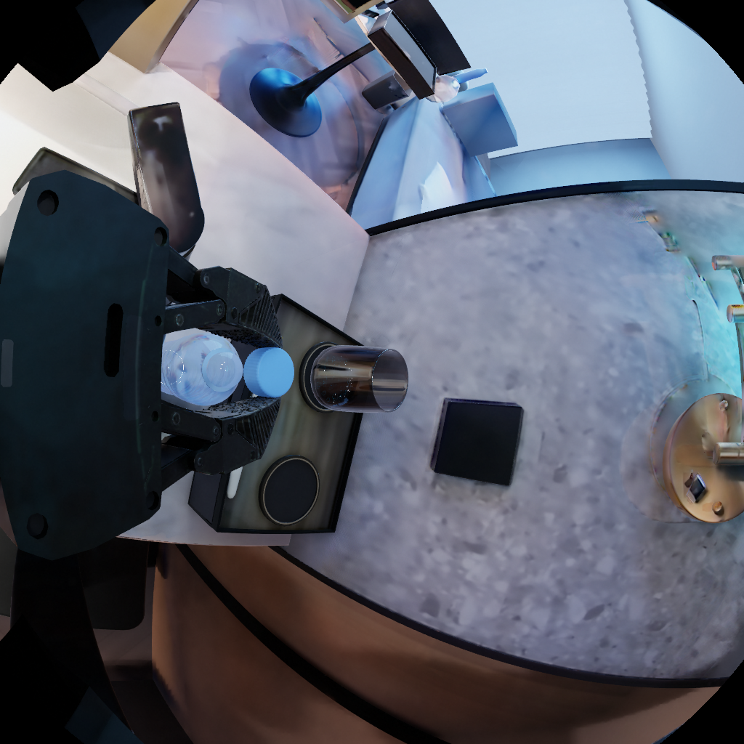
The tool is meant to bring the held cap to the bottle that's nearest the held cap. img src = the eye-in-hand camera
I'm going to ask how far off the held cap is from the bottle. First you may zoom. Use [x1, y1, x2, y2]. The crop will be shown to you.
[200, 340, 320, 460]
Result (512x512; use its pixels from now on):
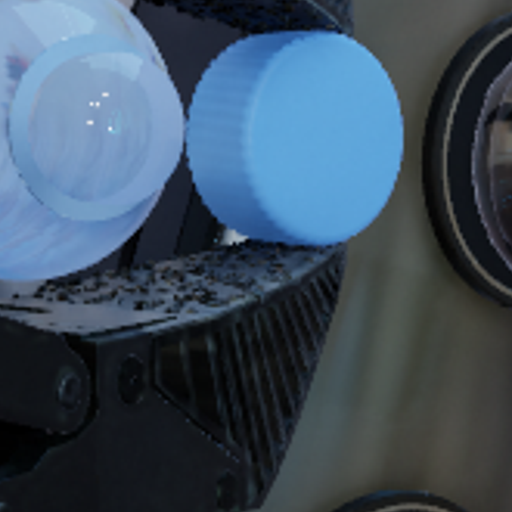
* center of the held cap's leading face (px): (269, 137)
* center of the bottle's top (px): (119, 128)
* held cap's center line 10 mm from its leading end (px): (312, 138)
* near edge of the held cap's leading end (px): (185, 133)
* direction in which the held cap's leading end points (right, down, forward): [-0.84, -0.01, 0.54]
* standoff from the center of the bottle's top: 36.9 mm
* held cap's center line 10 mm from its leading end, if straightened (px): (306, 139)
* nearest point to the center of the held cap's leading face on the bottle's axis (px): (229, 133)
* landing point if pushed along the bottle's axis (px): (155, 132)
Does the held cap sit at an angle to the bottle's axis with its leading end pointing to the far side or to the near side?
near side
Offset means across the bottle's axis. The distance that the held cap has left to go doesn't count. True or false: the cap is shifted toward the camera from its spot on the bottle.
False
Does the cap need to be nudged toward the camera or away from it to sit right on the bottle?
Toward it
